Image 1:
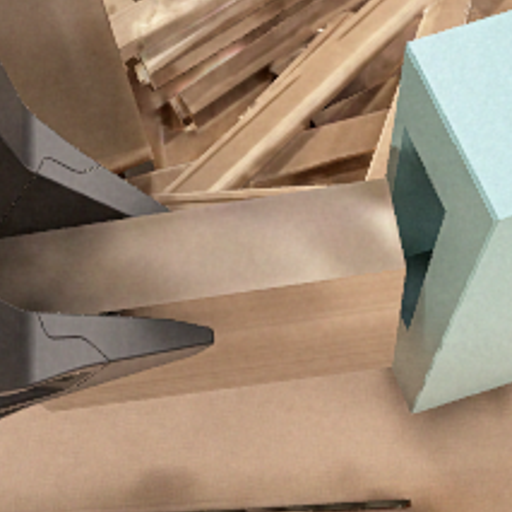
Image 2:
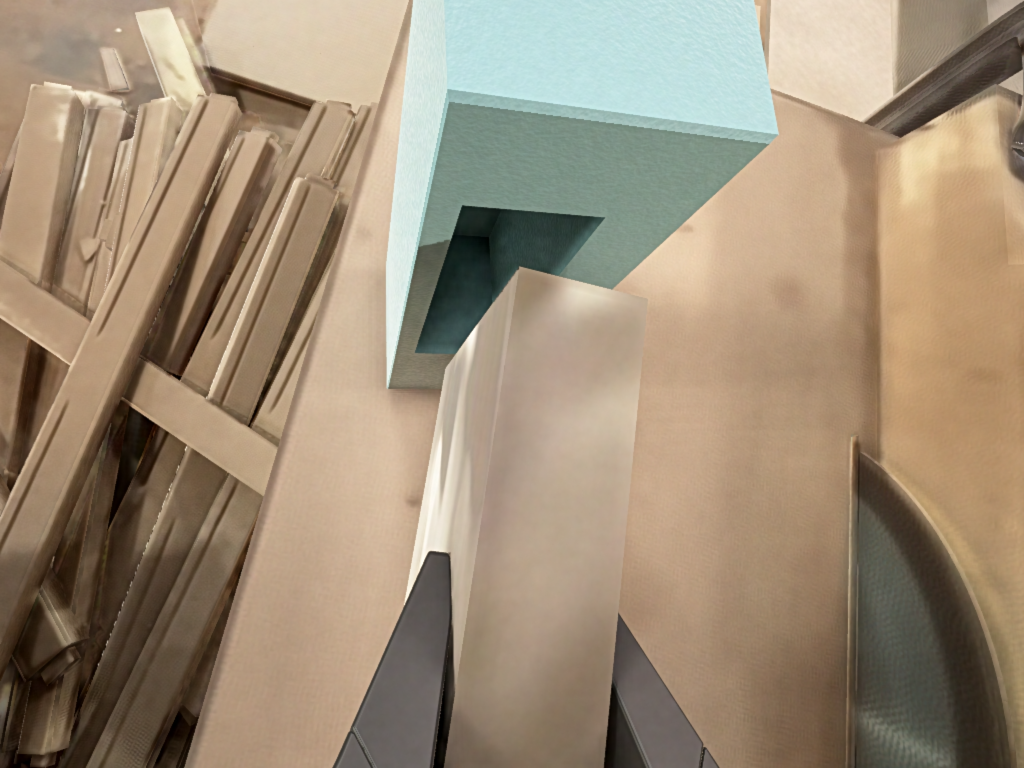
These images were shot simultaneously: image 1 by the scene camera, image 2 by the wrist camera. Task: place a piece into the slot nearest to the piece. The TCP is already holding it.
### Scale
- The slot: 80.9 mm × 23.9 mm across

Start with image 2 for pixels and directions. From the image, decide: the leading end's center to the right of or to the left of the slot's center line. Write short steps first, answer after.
Leading end at (519, 342), slot at (483, 303)
Gap along the axis ≈ 8.0 mm
Pushed straight in, it lands at (517, 310)
Its miss has a component of 33.2 px right
Scale that way ≈ 4.33 px/mm
Offset = 33.2 / 4.33 = 7.7 mm
Answer: Right
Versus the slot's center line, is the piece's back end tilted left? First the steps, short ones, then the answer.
Leading end at (519, 342)
50 mm back along its center line: (487, 565)
If it were straight, that would be at (533, 567)
The difference has a component of 46.5 px left
At about 4.7 px/mm, that's 46.5 / 4.7 = 9.9 mm
Its back end leans asin(9.9 / 50) = 11° that way, so its leading end points right
Answer: Yes
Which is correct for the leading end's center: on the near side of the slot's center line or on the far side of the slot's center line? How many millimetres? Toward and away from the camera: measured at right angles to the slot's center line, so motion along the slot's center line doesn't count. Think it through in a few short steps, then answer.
Image 2: leading end at (519, 342), slot at (483, 303)
Image 1: leading end at (389, 285), slot at (406, 243)
Let g be the gap along the axis, d the offset away from image 2's camera, and s the offset to the right in image 2
s ≈ 7.7 mm
In image 2 it looks 9.3 mm out along the axis: 0.93 g + 0.36 d - 0.01 s = 9.3
In image 1 it looks 9.5 mm across the axis (down is positive): 0.6 d + 0.8 s = 9.5
Solving: g = 7.9 mm, d = 5.6 mm
Answer: 5.6 mm to the far side
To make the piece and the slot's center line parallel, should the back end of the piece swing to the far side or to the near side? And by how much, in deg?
0°
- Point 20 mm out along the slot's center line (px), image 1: (336, 265)
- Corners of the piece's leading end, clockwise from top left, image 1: (386, 177), (406, 268), (392, 366), (378, 297)
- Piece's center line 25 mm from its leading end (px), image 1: (298, 298)
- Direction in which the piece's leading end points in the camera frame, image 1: [0.98, -0.15, -0.11]
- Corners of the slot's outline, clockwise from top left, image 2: (462, 205), (605, 217), (495, 354), (414, 353)
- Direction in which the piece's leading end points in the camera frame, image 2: [0.14, -0.96, 0.22]
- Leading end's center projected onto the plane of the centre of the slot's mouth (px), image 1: (417, 276)
